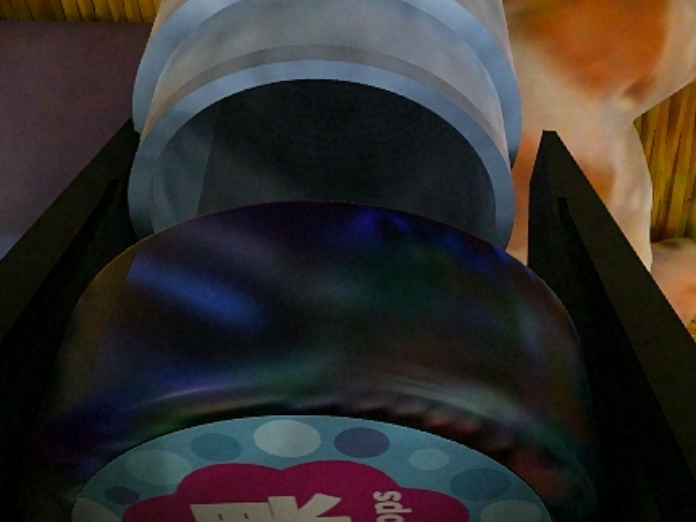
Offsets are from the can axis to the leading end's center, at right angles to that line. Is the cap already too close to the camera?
No

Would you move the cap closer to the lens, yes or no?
Yes

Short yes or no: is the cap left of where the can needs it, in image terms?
No

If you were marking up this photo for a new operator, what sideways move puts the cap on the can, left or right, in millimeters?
Left, 1.3 mm
